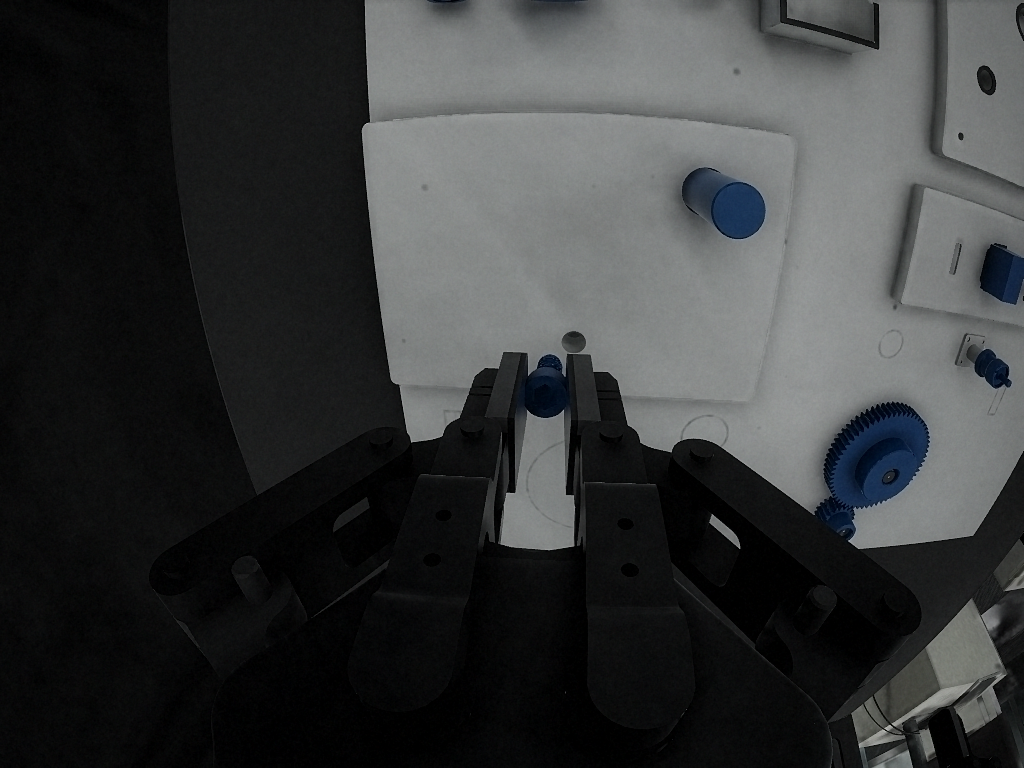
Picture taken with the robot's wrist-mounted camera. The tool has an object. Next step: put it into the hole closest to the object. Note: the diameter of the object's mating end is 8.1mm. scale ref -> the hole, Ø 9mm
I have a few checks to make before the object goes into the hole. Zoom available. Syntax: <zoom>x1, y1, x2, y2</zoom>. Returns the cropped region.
<zoom>460, 250, 640, 430</zoom>
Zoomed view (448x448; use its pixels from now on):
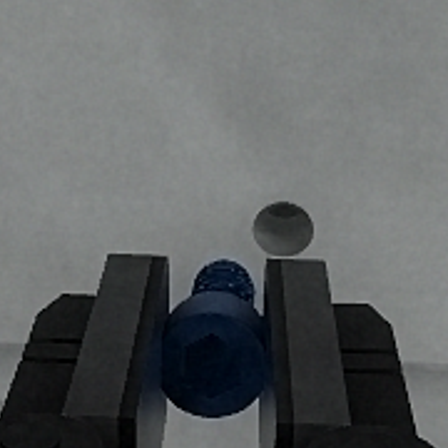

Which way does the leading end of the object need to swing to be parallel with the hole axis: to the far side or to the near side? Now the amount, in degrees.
10 deg to the near side

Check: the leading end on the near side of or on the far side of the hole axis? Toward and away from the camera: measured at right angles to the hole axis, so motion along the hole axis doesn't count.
near side

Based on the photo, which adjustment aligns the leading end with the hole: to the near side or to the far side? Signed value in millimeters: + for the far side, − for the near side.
2.3
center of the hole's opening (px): (282, 230)
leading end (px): (224, 289)
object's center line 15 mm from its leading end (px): (217, 327)
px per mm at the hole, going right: 6.6
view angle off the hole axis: 25 deg
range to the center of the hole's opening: 18.2 cm
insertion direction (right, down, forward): [0.13, -0.50, 0.85]
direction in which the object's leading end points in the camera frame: [0.12, -0.34, 0.93]
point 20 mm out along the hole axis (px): (280, 293)

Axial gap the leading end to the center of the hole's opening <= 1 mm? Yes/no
no
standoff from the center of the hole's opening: 24.4 mm
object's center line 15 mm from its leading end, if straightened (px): (216, 347)
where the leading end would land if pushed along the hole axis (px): (234, 212)
